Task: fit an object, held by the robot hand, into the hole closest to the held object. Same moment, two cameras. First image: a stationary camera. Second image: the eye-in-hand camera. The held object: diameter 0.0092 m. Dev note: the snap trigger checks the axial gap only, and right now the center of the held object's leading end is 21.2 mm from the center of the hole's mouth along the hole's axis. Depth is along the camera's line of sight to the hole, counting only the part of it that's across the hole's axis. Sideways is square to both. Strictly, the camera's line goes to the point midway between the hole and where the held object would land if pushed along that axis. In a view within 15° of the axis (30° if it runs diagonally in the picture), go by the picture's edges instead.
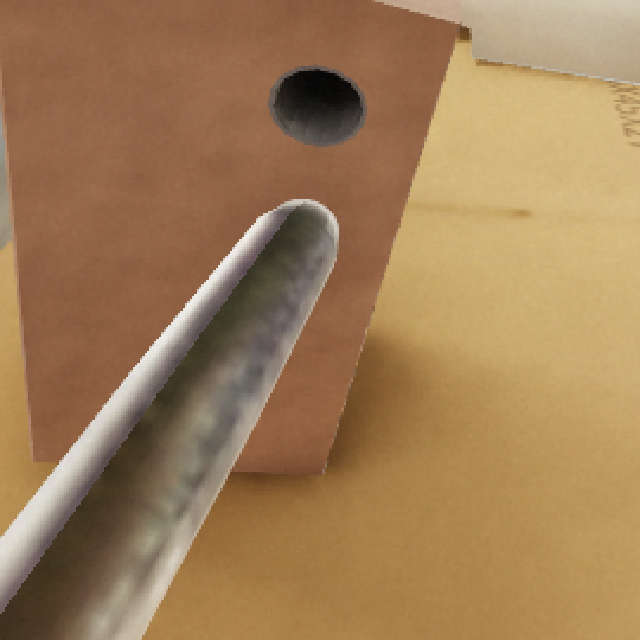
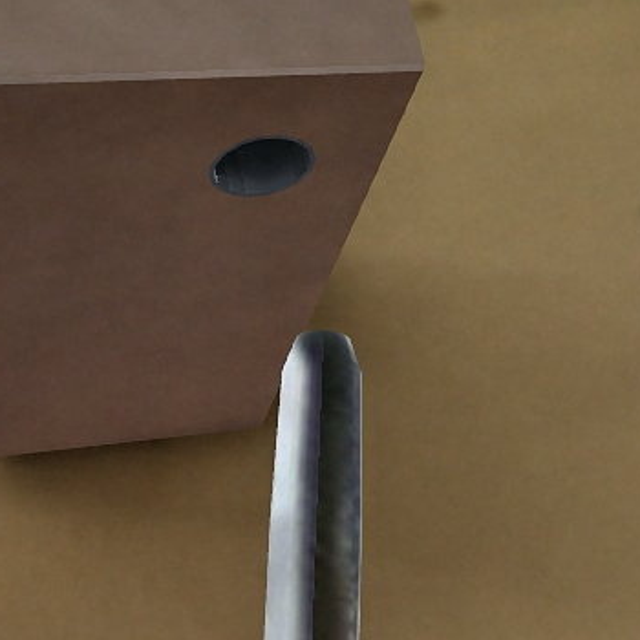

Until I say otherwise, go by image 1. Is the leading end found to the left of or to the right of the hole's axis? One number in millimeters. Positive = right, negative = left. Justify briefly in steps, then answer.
Leading end at (311, 219), hole at (318, 107)
Gap along the axis ≈ 21.2 mm
Pushed straight in, it lands at (340, 109)
Its miss has a component of 21.6 px right
Scale that way ≈ 8.24 px/mm
Offset = 21.6 / 8.24 = 2.6 mm
=> 2.6
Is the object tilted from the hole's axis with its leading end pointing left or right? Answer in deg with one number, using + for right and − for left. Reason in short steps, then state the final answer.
Leading end at (311, 219)
30 mm back along its center line: (96, 549)
If it were straight, that would be at (221, 555)
The difference has a component of 126.4 px left
At about 18.85 px/mm, that's 126.4 / 18.85 = 6.7 mm
Its tail end leans asin(6.7 / 30) = 13° that way, so its leading end points right
=> 13
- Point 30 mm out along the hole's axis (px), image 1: (260, 285)
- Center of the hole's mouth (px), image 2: (262, 167)
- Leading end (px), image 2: (323, 337)
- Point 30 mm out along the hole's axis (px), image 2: (314, 418)
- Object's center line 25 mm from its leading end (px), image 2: (314, 566)
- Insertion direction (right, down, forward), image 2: [-0.20, -0.94, 0.27]
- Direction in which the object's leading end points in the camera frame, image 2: [0.03, -0.96, 0.29]
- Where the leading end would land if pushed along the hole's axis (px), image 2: (286, 164)
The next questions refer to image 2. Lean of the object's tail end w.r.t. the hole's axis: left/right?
Left
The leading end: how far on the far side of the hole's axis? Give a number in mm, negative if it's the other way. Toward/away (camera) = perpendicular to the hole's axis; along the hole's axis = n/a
0.4
